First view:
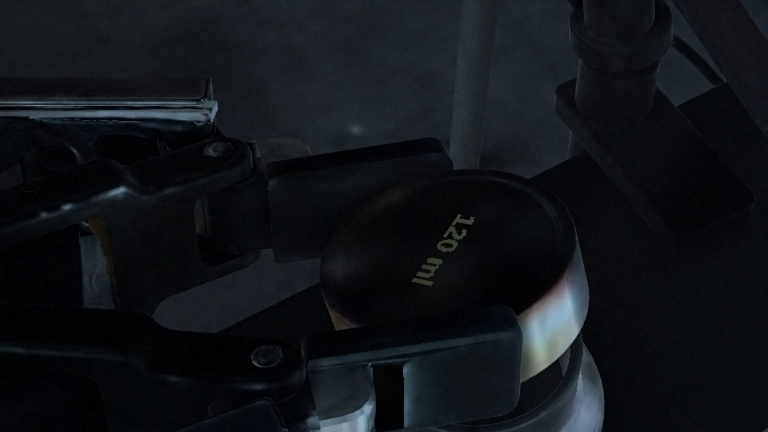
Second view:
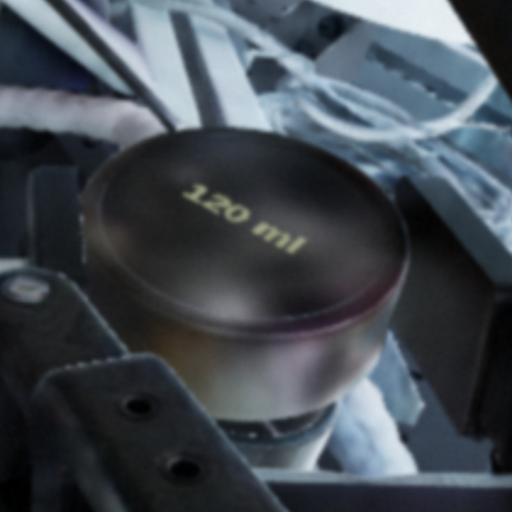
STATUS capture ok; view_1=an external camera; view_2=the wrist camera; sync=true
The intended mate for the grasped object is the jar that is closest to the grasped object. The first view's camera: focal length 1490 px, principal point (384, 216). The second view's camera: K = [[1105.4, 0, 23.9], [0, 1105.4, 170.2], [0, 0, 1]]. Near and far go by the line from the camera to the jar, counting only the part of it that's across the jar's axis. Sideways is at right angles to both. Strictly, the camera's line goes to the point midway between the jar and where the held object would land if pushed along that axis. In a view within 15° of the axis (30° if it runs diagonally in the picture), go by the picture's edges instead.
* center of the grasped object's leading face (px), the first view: (462, 310)
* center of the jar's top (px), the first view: (465, 334)
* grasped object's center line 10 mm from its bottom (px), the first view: (451, 273)
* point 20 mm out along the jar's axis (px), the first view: (468, 275)
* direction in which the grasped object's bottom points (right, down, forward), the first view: [0.25, 0.74, 0.63]
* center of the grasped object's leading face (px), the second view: (227, 300)
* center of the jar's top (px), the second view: (206, 343)
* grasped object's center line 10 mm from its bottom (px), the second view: (236, 251)
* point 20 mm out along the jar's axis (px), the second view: (251, 236)
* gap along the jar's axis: 8.8 mm
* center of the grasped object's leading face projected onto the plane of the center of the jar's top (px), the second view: (208, 347)
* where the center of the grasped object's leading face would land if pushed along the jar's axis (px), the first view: (461, 335)
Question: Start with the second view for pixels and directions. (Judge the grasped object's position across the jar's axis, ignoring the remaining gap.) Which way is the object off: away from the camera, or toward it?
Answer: toward
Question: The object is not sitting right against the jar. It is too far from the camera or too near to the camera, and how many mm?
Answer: Too near to the camera, by 0.7 mm.
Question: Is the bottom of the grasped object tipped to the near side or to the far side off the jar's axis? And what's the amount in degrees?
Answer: 15 degrees to the far side
